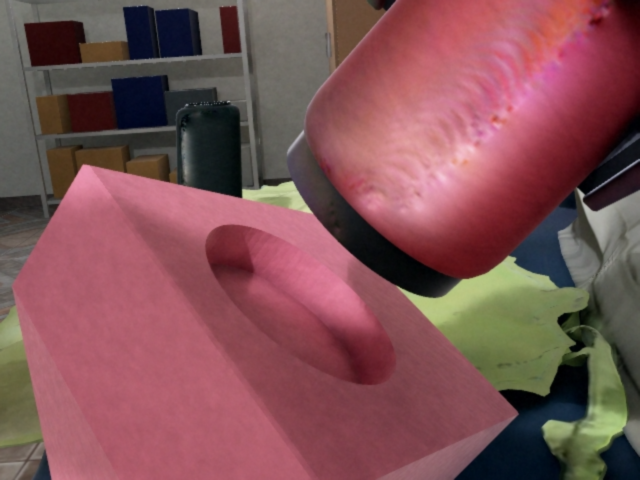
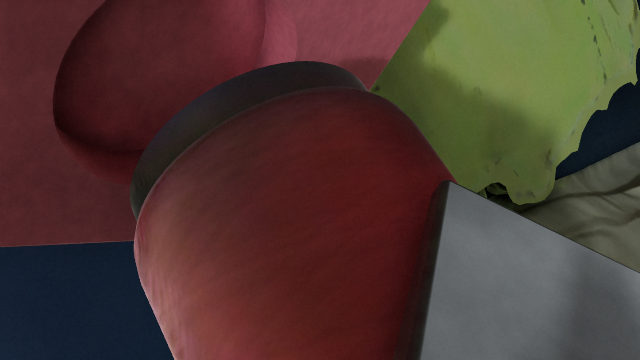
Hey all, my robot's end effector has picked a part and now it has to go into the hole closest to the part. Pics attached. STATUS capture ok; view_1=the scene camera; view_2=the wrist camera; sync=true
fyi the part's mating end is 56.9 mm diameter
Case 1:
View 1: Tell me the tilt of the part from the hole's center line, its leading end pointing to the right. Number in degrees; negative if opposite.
-5
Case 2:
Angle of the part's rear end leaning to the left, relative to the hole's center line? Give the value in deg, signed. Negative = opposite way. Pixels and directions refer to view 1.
-5
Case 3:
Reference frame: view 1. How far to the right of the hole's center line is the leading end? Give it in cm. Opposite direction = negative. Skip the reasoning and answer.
0.05
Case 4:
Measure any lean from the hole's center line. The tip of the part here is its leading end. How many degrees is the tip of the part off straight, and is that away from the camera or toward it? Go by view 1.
8°, away from the camera
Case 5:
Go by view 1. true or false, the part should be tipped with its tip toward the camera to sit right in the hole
true
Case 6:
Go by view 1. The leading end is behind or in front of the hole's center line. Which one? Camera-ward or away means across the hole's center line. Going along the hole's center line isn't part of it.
Behind
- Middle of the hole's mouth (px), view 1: (304, 298)
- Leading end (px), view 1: (372, 215)
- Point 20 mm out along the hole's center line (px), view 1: (351, 237)
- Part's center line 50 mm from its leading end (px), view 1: (527, 49)
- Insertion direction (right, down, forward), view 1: [-0.58, 0.76, 0.30]
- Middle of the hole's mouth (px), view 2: (189, 86)
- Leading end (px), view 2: (260, 164)
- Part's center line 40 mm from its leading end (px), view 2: (359, 340)
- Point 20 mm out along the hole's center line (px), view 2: (236, 141)
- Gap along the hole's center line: 2.73 cm
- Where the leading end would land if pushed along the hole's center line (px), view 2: (194, 87)
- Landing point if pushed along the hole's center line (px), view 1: (307, 297)
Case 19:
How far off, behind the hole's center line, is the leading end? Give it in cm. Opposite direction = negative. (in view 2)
0.11
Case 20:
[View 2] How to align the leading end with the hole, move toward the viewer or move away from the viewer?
Toward
